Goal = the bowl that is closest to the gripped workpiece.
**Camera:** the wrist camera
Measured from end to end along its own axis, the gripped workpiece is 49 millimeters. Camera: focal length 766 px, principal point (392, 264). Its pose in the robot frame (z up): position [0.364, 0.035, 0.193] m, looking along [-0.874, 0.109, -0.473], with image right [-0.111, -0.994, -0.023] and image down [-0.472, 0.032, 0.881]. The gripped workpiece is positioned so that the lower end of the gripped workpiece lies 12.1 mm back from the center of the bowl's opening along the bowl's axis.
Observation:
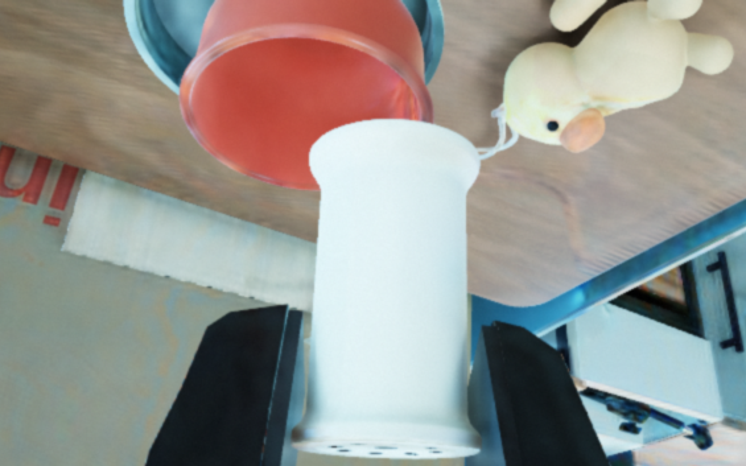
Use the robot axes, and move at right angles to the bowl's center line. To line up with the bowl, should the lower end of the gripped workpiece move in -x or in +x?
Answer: -x
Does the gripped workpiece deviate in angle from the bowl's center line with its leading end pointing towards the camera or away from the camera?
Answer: towards
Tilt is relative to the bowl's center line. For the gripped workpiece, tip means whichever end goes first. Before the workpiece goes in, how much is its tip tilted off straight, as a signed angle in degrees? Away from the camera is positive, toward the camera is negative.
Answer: -9.4°
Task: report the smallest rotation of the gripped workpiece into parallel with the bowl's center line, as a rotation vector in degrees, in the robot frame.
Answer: [1, 9, 0]
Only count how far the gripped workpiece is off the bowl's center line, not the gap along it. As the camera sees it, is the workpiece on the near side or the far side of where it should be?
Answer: the near side
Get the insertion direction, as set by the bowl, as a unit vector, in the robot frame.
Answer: [0.00, 0.00, -1.00]
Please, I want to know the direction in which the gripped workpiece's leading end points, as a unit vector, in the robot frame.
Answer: [0.16, -0.02, -0.99]
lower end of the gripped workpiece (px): (394, 160)
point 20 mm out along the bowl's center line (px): (299, 213)
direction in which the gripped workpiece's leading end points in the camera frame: [0.03, -0.95, 0.32]
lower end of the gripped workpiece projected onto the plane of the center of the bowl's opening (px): (396, 105)
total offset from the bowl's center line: 17 mm
